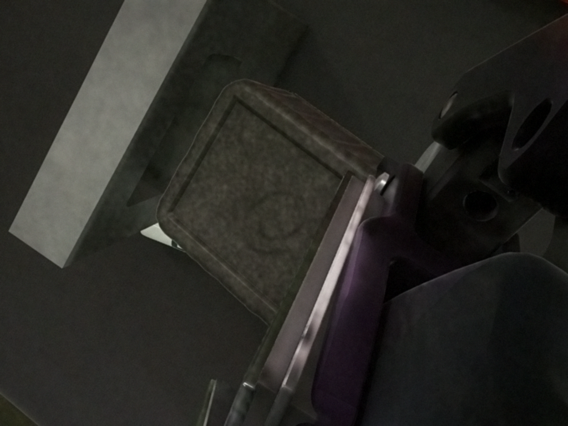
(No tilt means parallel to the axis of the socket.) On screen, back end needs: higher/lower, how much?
Higher, 4°
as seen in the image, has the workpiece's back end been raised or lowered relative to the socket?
it's been lowered.
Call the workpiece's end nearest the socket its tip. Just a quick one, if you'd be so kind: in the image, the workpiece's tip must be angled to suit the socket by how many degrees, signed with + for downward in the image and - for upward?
+4°
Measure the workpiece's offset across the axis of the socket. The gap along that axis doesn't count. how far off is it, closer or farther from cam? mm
closer, 17.7 mm
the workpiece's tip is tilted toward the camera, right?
no
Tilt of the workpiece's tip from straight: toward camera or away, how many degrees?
Away, 16°
